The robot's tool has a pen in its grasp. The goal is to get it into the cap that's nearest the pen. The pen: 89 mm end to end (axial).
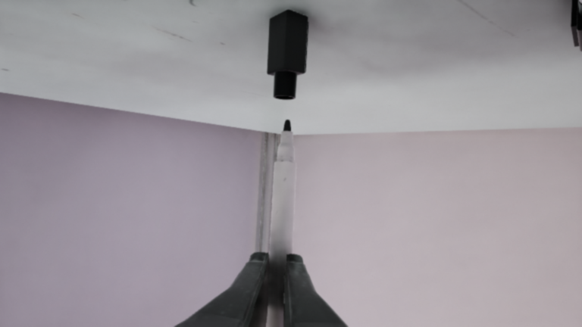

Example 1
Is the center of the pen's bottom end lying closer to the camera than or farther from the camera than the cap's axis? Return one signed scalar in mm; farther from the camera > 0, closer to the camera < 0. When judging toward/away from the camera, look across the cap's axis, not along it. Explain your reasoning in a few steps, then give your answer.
Leading end at [287, 119], cap at [284, 97]
Gap along the axis ≈ 8.8 mm
Pushed straight in, it lands at [288, 99]
Its miss has a component of 1.1 px farther from the camera
Scale that way ≈ 0.45 px/mm
Offset = 1.1 / 0.45 = 2.4 mm
Final answer: 2.4
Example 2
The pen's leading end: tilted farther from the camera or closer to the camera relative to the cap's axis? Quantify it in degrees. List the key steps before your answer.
If it were straight, the pen would be seen about 83° from end-on
It's seen about 74° from end-on
Its back end leans 83 - 74 = 9° closer to the camera, so its leading end points farther from the camera
Final answer: 9° farther
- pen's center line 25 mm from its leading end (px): [284, 179]
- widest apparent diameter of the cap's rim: 18 px
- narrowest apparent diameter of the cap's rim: 3 px
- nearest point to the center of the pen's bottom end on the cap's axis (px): [283, 118]
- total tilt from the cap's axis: 8°
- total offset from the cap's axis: 3.1 mm
